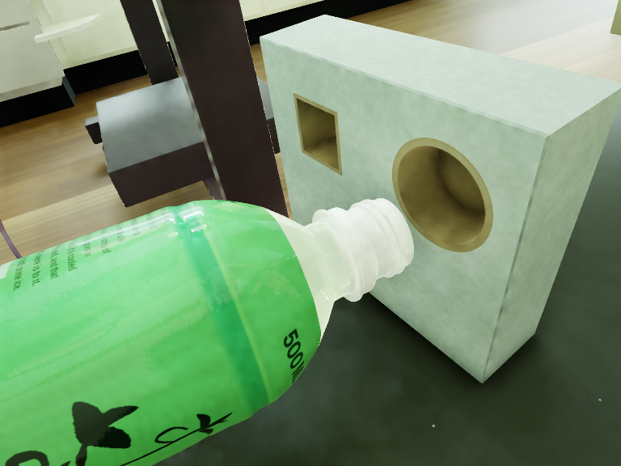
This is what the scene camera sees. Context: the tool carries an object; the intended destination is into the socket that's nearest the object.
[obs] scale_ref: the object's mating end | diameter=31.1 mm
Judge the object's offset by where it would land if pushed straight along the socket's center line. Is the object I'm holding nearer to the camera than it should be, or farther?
It's farther than it should be.

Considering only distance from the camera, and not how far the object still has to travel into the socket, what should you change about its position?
Move it closer to the camera

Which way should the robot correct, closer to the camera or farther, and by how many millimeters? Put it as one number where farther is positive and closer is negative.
-15.7 mm

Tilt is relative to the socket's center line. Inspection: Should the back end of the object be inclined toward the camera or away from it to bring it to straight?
The back end should be inclined 6° toward the camera.

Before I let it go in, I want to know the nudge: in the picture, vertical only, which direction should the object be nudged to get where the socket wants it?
Up

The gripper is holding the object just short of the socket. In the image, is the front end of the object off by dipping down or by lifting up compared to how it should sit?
down

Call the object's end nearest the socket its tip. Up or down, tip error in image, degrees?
Down 9°

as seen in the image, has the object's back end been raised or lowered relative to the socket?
it's been raised.
